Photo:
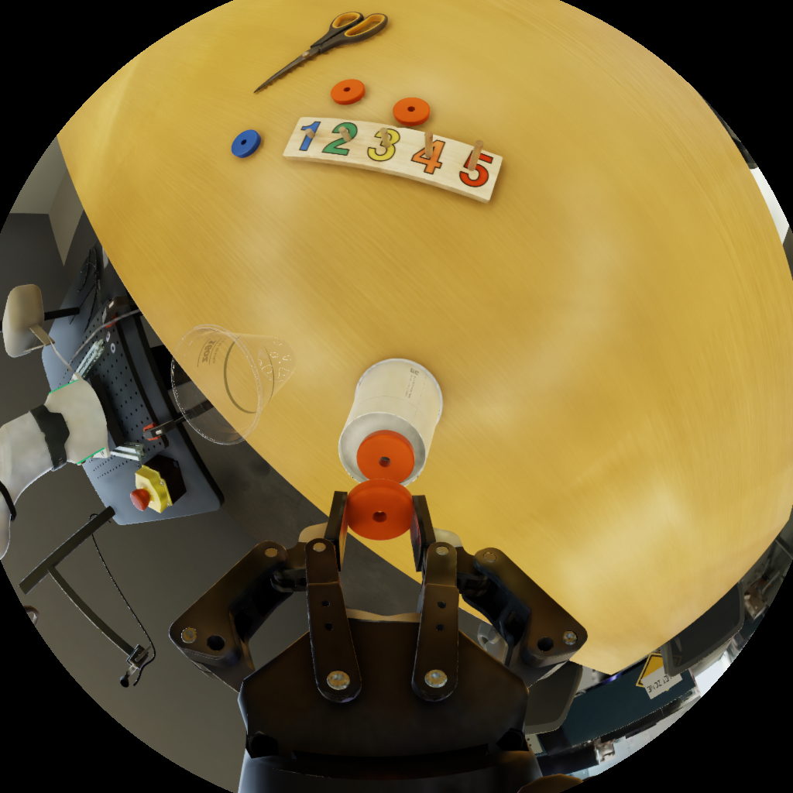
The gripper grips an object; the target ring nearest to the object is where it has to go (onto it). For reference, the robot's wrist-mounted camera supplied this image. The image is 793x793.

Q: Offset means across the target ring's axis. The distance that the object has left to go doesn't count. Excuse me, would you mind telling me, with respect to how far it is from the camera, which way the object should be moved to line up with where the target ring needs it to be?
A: Nearer the camera
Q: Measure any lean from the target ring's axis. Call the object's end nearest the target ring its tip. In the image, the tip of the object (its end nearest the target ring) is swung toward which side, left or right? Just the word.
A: left
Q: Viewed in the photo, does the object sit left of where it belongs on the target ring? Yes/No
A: No
